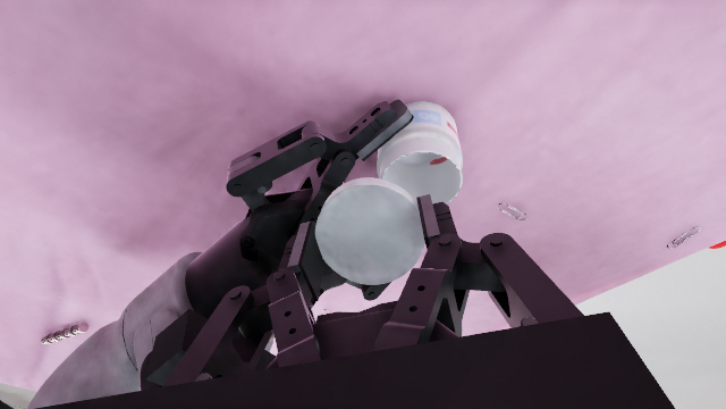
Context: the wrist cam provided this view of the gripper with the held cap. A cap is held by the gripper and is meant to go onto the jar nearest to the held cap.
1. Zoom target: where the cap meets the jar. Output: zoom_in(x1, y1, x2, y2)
zoom_in(250, 120, 510, 380)
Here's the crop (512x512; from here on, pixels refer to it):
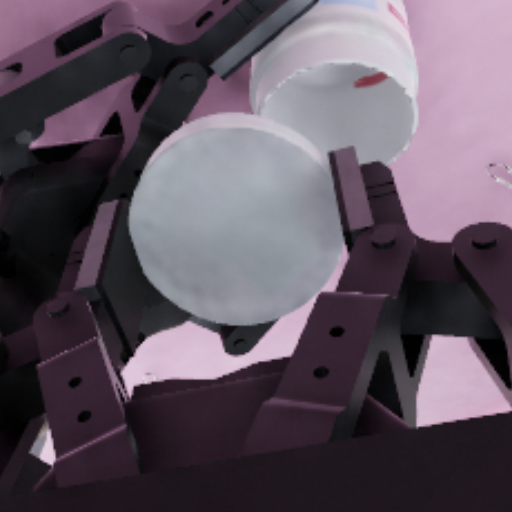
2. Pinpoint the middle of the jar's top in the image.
x=334, y=125
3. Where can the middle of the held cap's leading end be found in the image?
x=238, y=210
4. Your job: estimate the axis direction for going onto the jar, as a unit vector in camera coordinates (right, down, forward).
[0.05, -0.70, 0.71]
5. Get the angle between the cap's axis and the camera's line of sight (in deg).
24.1
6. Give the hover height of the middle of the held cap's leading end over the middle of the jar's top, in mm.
26.6
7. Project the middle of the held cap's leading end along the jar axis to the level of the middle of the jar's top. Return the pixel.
x=241, y=141
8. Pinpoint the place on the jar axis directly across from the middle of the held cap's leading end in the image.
x=340, y=194
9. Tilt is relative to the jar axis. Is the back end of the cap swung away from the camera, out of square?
No
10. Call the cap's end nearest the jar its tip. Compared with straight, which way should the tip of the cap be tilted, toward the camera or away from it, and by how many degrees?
Toward the camera, 24.3°
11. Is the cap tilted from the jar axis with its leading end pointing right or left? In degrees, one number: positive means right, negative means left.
+0.8
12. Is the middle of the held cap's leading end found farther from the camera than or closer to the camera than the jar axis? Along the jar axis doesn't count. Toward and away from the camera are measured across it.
Farther
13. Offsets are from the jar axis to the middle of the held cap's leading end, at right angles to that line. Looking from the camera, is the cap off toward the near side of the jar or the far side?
Far side
